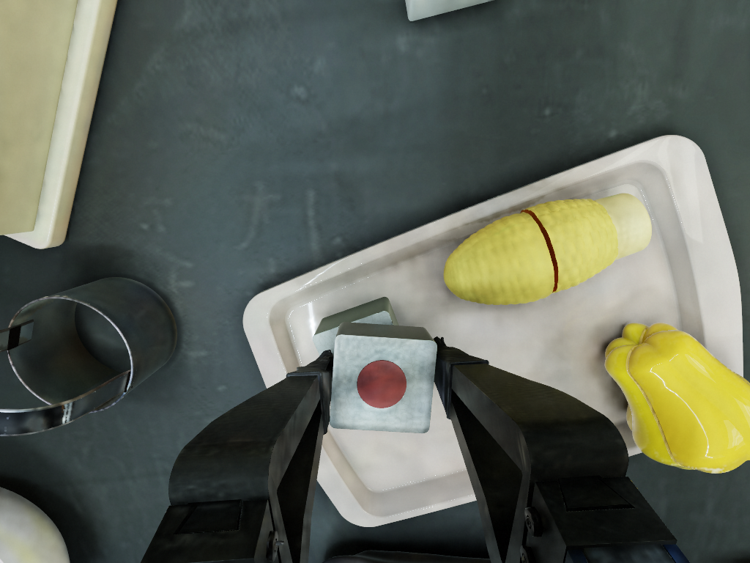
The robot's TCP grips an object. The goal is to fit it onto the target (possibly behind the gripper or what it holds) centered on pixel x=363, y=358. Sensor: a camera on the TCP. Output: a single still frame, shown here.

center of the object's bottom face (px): [380, 364]
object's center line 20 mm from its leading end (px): [382, 383]
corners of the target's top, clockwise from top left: [309, 336], [387, 309], [415, 379], [340, 403]
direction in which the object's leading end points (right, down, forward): [-0.03, -0.11, 0.99]
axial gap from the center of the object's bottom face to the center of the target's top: 7.7 mm
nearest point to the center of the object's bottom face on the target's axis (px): [361, 366]
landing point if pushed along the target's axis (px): [380, 356]
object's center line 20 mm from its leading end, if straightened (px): [379, 390]
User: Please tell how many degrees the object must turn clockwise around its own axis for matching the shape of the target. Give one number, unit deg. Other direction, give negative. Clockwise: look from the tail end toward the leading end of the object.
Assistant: -25
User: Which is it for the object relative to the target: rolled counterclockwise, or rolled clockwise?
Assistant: clockwise
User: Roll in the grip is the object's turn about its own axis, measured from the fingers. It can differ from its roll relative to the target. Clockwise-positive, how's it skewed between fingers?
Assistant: +7°
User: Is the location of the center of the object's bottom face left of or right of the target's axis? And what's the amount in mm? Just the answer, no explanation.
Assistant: right, 7.9 mm
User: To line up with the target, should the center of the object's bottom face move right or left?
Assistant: left
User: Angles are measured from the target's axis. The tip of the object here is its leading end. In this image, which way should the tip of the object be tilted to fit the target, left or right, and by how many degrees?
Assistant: Right, 3 degrees
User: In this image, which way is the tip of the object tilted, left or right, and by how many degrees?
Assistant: Left, 3 degrees
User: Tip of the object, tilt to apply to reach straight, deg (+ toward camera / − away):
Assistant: 9°
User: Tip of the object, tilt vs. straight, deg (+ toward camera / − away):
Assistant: -9°
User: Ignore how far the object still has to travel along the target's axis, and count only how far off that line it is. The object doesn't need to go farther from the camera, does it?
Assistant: Yes, it does.
